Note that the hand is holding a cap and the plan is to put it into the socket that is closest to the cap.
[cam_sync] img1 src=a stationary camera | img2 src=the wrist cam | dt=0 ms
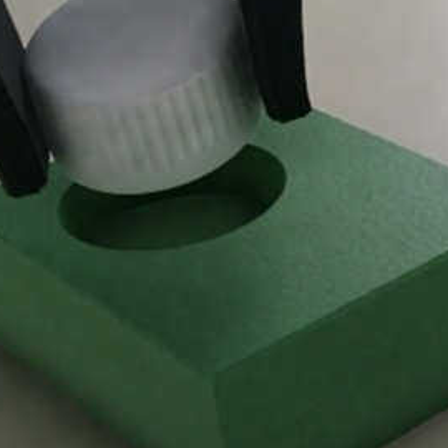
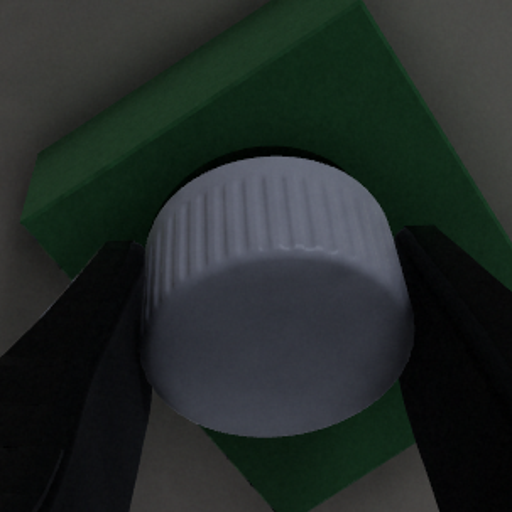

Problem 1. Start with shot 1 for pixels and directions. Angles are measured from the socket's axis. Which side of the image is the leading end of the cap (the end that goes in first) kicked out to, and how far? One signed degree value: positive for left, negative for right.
-5°
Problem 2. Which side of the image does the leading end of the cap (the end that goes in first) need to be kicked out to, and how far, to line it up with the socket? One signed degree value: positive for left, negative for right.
5°
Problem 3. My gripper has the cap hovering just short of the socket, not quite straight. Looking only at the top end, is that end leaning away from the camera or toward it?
Toward the camera.
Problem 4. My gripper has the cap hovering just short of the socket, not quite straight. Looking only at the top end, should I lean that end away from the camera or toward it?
Away from the camera.
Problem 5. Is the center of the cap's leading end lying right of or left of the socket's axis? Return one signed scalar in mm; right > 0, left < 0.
-0.3
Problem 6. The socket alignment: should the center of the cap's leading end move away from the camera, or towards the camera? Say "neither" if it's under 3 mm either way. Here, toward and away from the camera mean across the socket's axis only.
towards
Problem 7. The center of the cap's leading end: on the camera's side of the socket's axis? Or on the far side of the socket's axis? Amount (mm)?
far side, 6.5 mm
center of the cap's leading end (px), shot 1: (157, 122)
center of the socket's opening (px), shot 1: (172, 191)
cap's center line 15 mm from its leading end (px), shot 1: (134, 49)
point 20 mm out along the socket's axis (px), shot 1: (151, 80)
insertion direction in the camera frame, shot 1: [0.14, 0.89, 0.43]
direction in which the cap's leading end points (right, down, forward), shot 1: [0.19, 0.76, 0.62]
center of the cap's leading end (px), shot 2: (268, 251)
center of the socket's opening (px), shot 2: (263, 254)
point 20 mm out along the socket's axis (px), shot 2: (285, 332)
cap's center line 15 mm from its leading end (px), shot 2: (277, 334)
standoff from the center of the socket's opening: 9.8 mm
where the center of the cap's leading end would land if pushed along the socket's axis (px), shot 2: (259, 218)
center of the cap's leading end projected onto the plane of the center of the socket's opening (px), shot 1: (166, 174)
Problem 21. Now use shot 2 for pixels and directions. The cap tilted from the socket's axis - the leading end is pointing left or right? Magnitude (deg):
right, 7°
